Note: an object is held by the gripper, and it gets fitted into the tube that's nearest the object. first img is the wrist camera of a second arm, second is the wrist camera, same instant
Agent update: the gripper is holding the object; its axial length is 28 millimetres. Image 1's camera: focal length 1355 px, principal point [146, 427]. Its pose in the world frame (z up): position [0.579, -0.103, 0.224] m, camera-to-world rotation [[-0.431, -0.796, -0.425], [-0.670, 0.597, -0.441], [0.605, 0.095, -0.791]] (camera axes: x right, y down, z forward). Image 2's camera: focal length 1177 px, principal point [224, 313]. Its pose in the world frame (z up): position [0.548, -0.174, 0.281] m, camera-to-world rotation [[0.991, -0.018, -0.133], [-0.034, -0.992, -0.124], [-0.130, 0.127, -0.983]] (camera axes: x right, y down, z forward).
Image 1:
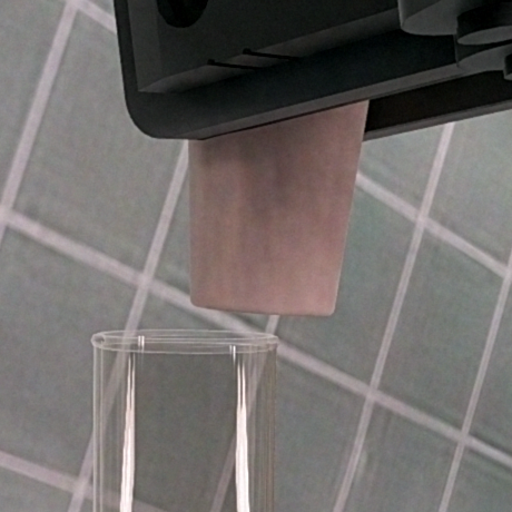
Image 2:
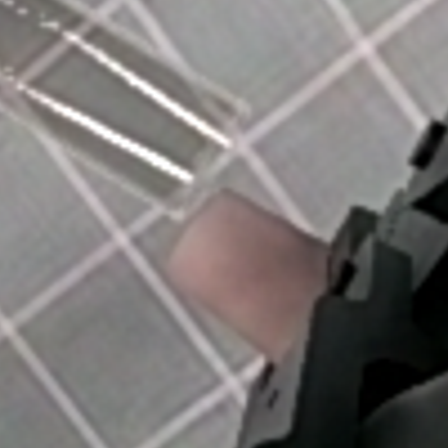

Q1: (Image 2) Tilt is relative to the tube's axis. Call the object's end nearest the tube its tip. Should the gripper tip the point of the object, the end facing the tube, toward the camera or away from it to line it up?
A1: Toward the camera
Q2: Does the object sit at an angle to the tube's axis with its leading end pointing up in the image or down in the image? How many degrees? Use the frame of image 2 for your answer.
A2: 2° up
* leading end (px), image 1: [261, 310]
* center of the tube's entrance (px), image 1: [185, 335]
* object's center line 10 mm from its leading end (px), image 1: [268, 216]
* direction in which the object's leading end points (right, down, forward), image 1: [-0.06, 0.99, 0.14]
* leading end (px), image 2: [193, 230]
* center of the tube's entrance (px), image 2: [214, 163]
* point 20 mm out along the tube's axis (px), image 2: [335, 238]
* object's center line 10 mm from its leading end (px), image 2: [252, 269]
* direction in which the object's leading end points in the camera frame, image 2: [-0.82, -0.56, 0.09]
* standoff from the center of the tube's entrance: 2.4 mm
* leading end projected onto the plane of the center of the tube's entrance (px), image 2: [179, 221]
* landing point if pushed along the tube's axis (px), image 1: [261, 333]
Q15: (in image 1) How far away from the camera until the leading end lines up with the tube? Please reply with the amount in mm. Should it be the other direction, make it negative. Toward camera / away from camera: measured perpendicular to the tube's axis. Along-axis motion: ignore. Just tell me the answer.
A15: -5.2
